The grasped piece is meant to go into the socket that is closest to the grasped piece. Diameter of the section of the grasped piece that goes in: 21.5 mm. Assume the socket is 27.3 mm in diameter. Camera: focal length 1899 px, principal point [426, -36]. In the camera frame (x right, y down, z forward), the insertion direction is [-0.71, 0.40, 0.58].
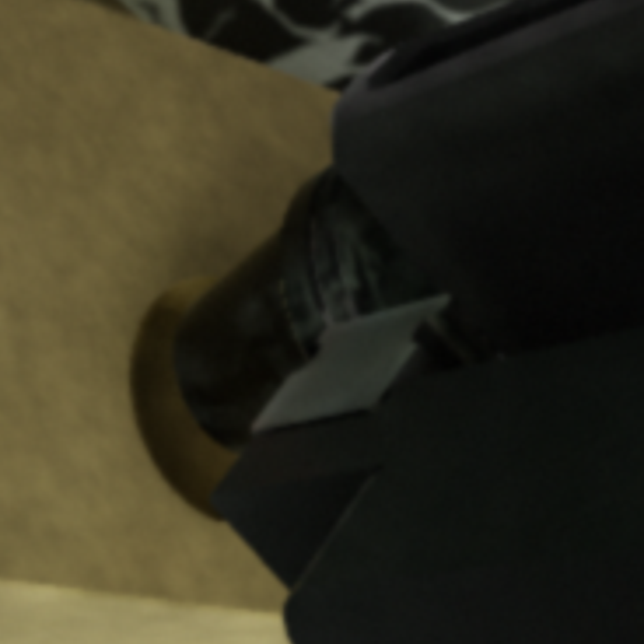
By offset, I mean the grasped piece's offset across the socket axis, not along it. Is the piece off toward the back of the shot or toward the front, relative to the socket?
Toward the front
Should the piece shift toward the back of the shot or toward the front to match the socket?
Toward the back
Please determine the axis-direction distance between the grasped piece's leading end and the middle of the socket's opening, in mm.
1.6 mm
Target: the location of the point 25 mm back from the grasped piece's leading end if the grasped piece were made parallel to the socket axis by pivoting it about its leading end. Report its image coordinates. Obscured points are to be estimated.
[389, 308]
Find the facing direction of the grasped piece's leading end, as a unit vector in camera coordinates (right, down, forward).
[-0.73, 0.44, 0.52]
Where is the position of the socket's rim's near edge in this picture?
[140, 437]
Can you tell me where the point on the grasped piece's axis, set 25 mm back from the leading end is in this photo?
[395, 295]
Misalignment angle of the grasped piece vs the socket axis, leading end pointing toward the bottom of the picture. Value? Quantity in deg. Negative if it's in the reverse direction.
2
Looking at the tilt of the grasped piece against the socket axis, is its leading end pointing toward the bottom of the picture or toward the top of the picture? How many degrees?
Down, 2°
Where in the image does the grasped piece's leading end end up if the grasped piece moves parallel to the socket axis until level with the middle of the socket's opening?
[217, 382]
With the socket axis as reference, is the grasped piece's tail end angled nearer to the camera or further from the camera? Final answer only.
Further
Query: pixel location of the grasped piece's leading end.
[227, 378]
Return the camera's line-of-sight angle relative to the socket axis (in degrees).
44°
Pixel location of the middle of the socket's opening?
[230, 398]
